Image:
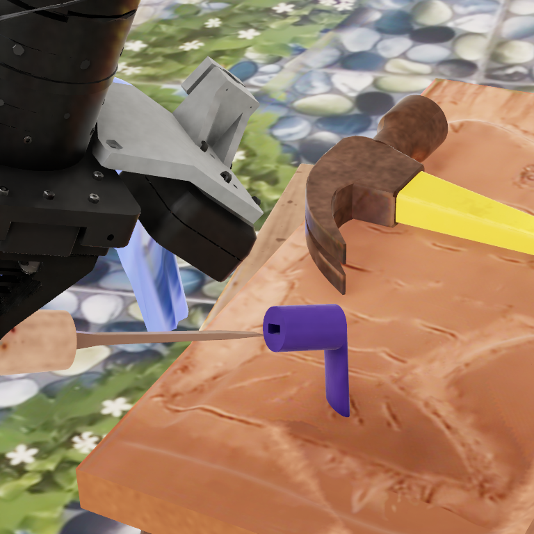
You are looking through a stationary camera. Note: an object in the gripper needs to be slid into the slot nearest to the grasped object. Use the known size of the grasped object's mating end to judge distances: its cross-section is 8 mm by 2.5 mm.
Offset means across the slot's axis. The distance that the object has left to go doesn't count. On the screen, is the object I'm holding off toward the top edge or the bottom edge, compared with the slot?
bottom
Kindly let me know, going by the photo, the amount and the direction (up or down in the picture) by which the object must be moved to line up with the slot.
Up, 1.6 mm
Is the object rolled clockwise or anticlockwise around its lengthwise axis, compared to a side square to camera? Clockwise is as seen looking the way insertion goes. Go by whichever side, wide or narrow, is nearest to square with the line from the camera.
clockwise
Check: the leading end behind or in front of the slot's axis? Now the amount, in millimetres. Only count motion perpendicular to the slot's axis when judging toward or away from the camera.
behind, 4.2 mm
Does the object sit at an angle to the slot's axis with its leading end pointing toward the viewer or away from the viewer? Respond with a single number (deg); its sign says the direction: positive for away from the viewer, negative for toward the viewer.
0
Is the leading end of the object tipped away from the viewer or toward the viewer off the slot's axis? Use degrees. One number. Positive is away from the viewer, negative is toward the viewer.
0
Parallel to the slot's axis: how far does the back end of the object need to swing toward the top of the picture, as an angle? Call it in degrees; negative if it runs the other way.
-1
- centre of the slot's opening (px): (274,329)
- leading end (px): (258,333)
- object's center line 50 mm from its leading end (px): (142,337)
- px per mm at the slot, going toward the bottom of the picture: 2.6
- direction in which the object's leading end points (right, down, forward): [0.87, -0.01, 0.50]
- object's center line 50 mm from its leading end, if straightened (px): (142,338)
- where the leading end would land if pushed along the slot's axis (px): (268,333)
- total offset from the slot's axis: 4.5 mm
